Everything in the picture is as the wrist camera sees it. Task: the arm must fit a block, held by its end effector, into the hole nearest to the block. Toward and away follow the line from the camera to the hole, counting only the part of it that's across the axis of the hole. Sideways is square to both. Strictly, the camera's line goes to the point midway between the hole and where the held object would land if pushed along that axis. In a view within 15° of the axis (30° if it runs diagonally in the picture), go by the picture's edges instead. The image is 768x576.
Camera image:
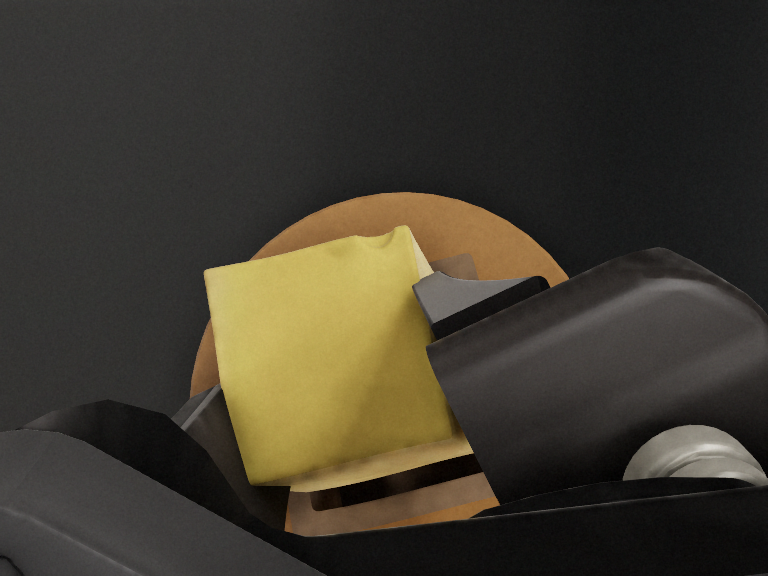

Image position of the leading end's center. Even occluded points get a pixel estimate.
[373, 383]
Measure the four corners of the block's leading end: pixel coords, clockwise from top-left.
[274, 320], [439, 275], [482, 453], [305, 495]
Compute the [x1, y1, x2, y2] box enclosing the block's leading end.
[274, 275, 482, 495]
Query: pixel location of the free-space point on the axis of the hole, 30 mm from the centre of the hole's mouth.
[341, 367]
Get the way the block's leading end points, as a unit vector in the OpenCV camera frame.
[0.22, 0.25, 0.94]
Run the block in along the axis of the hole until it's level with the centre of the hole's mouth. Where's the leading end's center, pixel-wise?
[374, 384]
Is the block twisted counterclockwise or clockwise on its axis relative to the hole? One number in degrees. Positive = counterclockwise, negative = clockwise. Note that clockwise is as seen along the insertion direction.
0
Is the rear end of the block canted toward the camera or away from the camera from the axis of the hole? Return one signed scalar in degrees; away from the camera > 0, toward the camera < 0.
0
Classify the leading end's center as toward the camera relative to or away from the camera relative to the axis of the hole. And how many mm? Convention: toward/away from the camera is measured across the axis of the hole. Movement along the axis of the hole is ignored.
away, 2.8 mm
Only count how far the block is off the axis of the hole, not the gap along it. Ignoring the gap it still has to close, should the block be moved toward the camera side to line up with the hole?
Yes
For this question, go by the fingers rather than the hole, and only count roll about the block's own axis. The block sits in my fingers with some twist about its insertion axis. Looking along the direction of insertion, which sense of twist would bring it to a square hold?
Counterclockwise
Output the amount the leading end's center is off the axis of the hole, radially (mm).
2.8 mm
